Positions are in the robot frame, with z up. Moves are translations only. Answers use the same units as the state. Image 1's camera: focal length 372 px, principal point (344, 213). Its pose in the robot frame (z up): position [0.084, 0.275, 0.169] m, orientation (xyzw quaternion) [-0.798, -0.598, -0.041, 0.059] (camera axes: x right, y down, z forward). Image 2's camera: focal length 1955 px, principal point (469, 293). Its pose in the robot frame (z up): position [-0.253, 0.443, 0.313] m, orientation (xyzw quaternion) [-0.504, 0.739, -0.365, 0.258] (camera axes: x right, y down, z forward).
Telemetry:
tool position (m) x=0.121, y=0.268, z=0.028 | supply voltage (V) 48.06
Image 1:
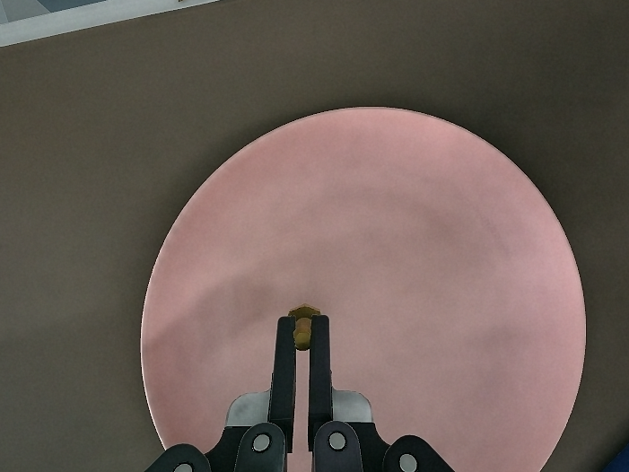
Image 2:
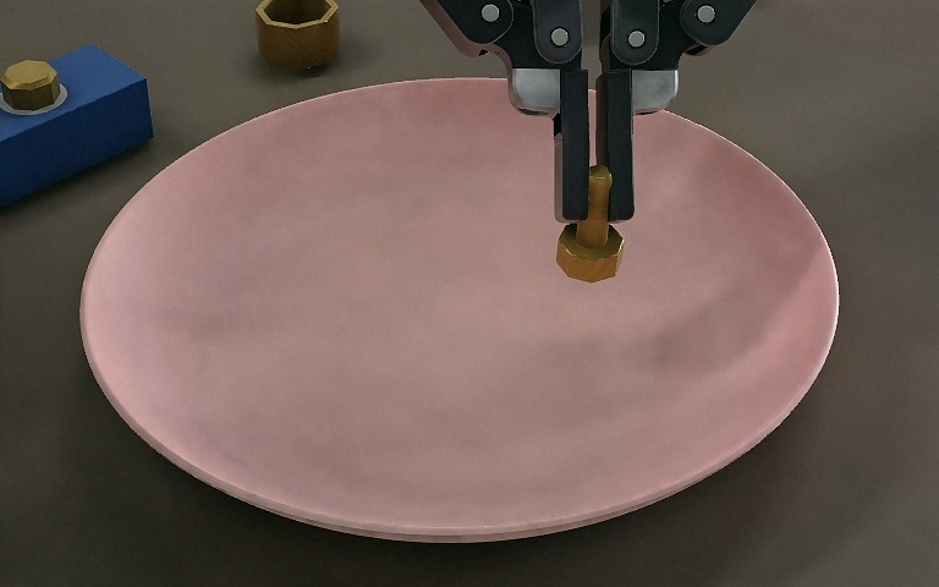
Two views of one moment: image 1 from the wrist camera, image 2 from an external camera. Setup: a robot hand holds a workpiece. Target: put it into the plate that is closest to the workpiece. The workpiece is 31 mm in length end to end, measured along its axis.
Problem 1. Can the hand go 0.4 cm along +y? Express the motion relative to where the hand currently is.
x=0.000, y=0.004, z=0.000
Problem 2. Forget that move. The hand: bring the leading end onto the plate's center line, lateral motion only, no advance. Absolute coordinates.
x=0.135, y=0.300, z=0.028
